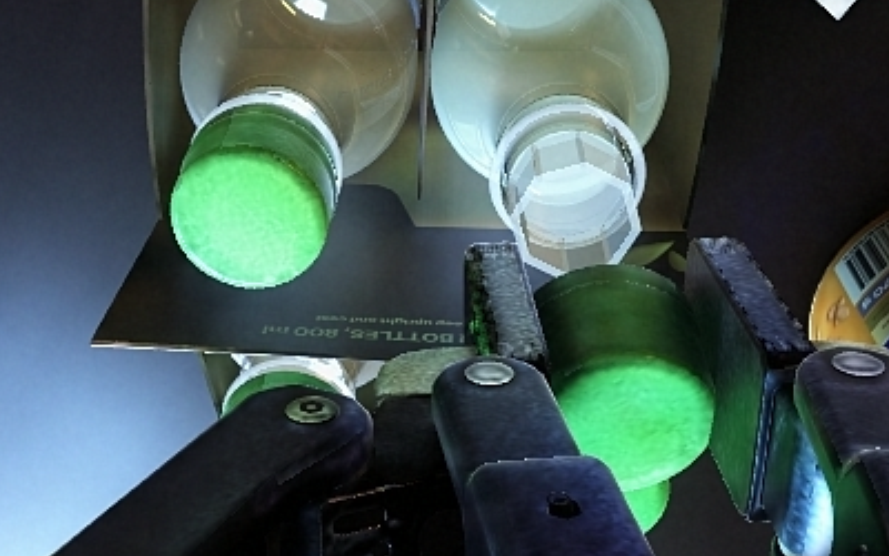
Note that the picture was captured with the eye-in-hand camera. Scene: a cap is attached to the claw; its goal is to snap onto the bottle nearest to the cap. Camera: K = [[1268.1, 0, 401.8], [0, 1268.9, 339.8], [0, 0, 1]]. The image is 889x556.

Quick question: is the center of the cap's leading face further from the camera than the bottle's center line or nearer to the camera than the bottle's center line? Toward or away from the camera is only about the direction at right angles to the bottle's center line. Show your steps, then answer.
Leading end at [601, 339], bottle at [575, 223]
Gap along the axis ≈ 32.6 mm
Pushed straight on, it lands at [581, 233]
Its miss has a component of 11.7 px further from the camera
Scale that way ≈ 5.7 px/mm
Offset = 11.7 / 5.7 = 2.1 mm
=> Further
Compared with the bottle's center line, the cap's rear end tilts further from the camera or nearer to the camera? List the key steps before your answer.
If it were straight, the cap would be seen about 31° from end-on
It's seen about 41° from end-on
Its rear end leans 41 - 31 = 10° further from the camera, so its leading end points nearer to the camera
=> Further
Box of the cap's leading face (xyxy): [506, 262, 696, 408]
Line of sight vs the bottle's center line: 26 degrees
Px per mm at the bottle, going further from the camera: 5.7
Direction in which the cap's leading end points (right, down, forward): [-0.02, -0.64, 0.77]
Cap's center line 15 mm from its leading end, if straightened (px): [612, 400]
